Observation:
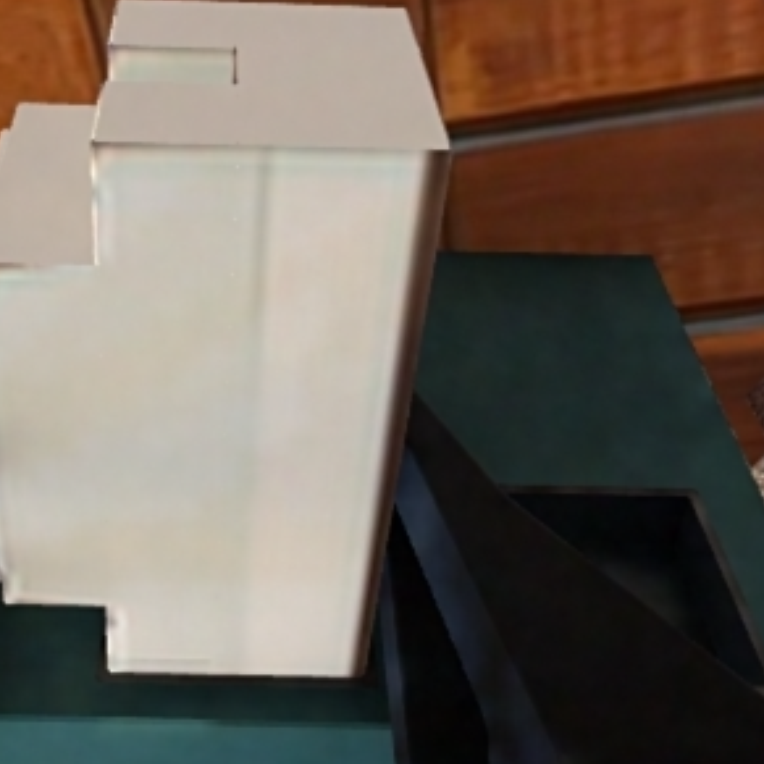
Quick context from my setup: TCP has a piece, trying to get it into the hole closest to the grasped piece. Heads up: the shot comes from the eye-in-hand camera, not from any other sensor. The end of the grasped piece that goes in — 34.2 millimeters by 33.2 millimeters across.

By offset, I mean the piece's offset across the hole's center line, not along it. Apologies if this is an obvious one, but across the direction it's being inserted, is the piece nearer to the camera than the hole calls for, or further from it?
nearer
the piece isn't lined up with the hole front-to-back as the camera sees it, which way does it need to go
back, away from the camera
